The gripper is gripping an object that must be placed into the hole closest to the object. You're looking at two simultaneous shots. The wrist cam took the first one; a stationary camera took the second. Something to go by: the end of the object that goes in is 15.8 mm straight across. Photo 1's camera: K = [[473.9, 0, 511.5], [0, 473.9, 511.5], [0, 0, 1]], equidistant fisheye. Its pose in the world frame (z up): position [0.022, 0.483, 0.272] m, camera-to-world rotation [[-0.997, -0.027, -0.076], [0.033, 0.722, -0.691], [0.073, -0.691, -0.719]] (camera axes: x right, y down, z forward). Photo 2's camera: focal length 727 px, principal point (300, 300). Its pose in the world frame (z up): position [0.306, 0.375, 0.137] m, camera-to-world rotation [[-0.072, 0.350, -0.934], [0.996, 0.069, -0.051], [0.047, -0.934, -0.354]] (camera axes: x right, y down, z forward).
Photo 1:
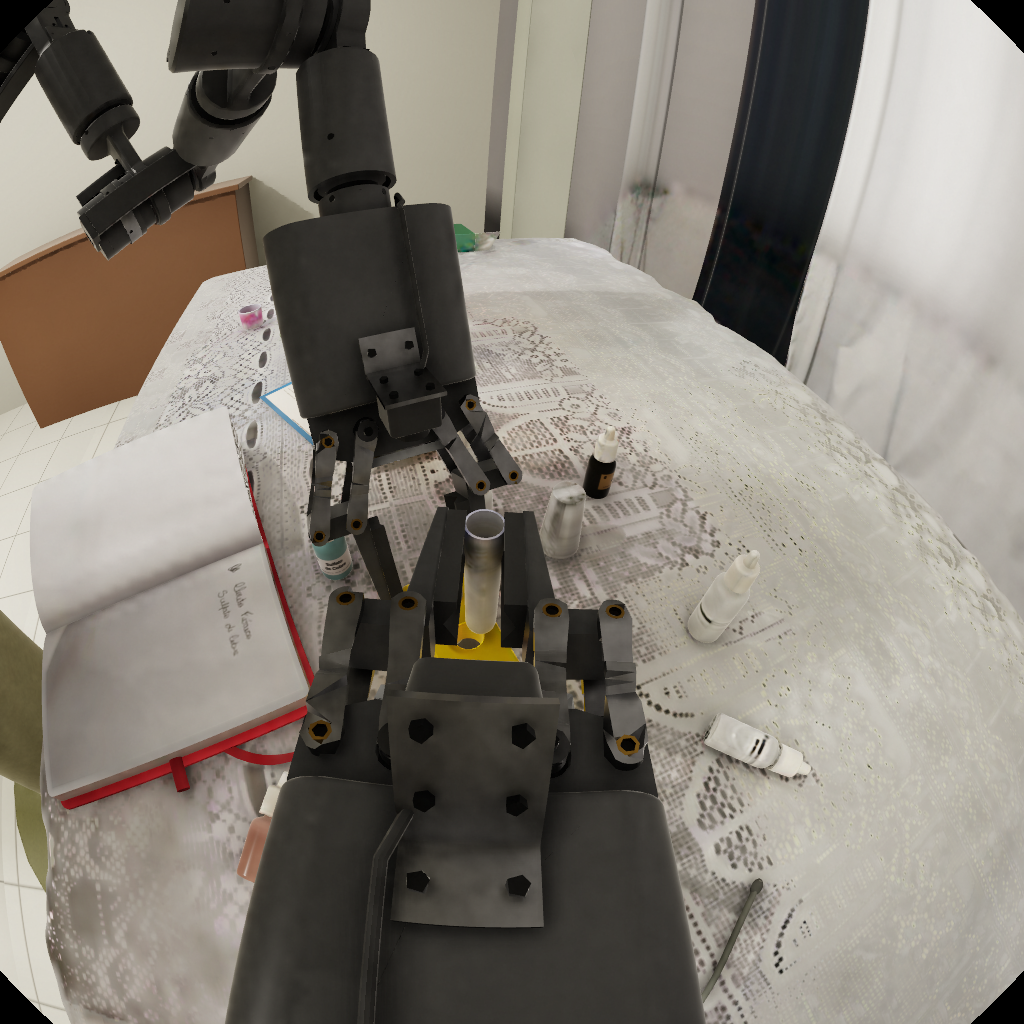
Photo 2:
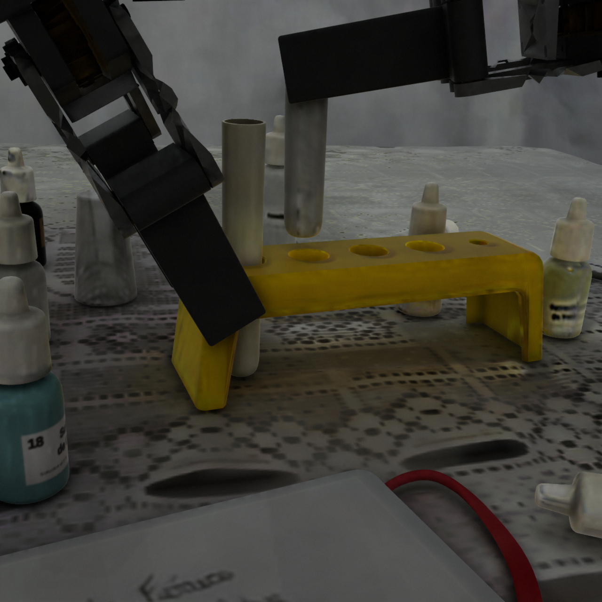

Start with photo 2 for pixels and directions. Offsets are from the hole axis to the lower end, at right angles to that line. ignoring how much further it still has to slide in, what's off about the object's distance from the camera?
it's too far

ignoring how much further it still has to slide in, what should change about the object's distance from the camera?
make it closer

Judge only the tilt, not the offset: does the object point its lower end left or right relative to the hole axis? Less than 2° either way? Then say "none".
none

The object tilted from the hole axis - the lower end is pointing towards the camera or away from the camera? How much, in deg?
0°

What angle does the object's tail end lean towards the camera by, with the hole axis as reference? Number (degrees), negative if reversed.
0
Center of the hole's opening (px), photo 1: (468, 635)
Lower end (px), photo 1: (480, 624)
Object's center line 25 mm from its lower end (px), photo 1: (481, 597)
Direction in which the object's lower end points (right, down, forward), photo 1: [-0.08, 0.71, 0.70]
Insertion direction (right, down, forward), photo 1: [-0.07, 0.69, 0.72]
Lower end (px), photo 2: (303, 235)
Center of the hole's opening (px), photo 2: (308, 254)
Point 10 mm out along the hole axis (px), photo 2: (310, 230)
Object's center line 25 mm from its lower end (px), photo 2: (304, 174)
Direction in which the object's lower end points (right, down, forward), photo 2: [-0.02, 0.94, 0.35]
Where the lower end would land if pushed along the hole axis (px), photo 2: (302, 249)
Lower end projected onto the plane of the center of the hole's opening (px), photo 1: (480, 630)
